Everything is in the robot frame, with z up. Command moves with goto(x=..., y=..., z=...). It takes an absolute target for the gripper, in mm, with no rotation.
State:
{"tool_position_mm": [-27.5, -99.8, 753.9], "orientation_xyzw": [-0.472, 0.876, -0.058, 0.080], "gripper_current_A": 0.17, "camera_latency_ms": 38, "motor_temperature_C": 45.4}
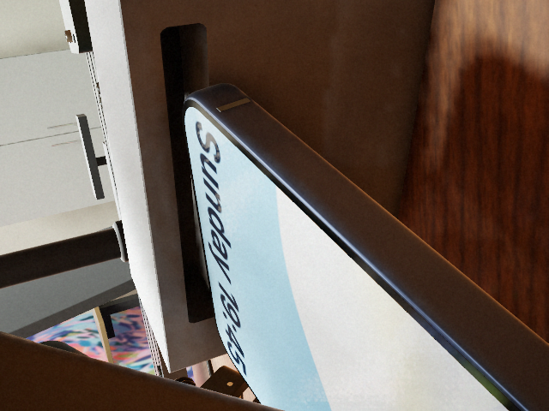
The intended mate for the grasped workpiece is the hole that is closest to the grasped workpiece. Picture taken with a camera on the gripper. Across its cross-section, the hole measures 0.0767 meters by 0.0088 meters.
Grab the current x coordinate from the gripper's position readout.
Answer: -27.5
